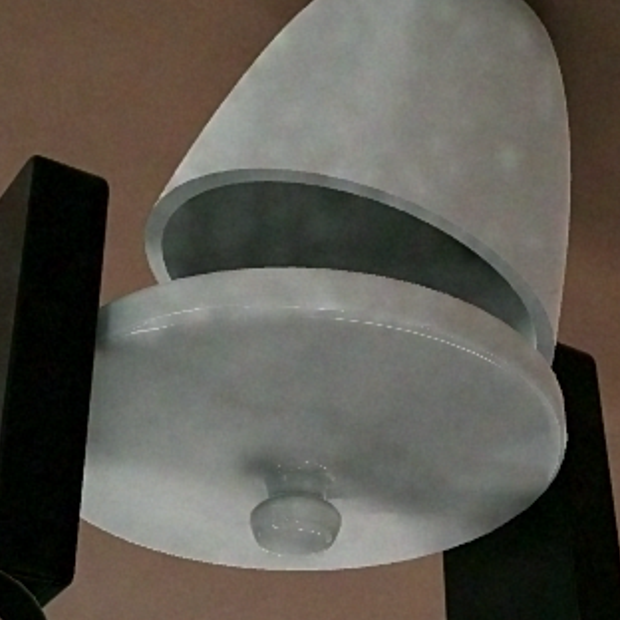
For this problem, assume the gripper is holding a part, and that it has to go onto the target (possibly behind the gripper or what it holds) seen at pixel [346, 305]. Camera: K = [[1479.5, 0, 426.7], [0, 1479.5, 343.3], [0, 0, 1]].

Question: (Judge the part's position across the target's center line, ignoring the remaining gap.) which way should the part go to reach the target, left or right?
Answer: right
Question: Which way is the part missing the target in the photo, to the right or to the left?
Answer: It's missing it to the left.
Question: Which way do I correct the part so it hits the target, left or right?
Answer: right
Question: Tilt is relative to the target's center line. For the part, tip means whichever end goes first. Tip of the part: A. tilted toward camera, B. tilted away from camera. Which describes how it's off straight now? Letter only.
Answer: B
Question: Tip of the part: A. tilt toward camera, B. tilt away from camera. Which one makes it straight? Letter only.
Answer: A
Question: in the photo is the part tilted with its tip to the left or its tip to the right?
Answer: left
